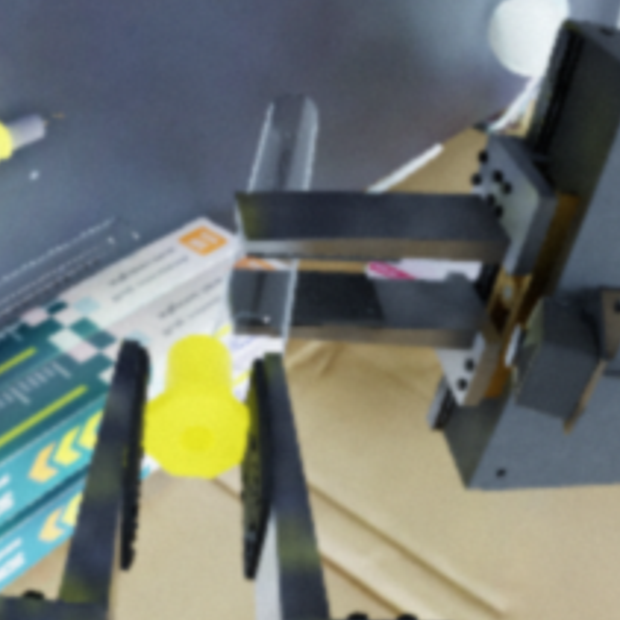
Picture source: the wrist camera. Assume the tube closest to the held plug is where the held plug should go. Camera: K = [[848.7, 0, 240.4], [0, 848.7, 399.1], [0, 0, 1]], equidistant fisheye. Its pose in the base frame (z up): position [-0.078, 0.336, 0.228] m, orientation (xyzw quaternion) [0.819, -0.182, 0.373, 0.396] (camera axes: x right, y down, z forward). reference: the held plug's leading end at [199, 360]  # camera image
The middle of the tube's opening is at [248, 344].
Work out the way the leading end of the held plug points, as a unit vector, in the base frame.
[0.73, -0.21, -0.65]

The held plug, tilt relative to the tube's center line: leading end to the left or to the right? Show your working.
Leading end at [199, 360]
20 mm back along its center line: [197, 414]
If it were straight, that would be at [184, 417]
The difference has a component of 11.9 px to the right
At about 4.47 px/mm, that's 11.9 / 4.47 = 2.7 mm
Its rear end leans asin(2.7 / 20) = 8° that way, so its leading end points to the left
So: Left

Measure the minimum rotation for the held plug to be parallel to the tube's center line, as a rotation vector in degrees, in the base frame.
[1, -8, 4]

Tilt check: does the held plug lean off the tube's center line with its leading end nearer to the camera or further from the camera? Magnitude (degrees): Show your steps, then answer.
Leading end at [199, 360]
20 mm back along its center line: [197, 414]
If it were straight, that would be at [184, 417]
The difference has a component of 5.4 px nearer to the camera
At about 3.15 px/mm, that's 5.4 / 3.15 = 1.7 mm
Its rear end leans asin(1.7 / 20) = 5° that way, so its leading end points further from the camera
So: 5° further
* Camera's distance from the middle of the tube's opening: 21.2 cm
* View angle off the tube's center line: 40°
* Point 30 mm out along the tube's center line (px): [231, 428]
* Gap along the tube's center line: 9.4 mm
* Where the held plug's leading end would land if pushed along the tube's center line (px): [205, 336]
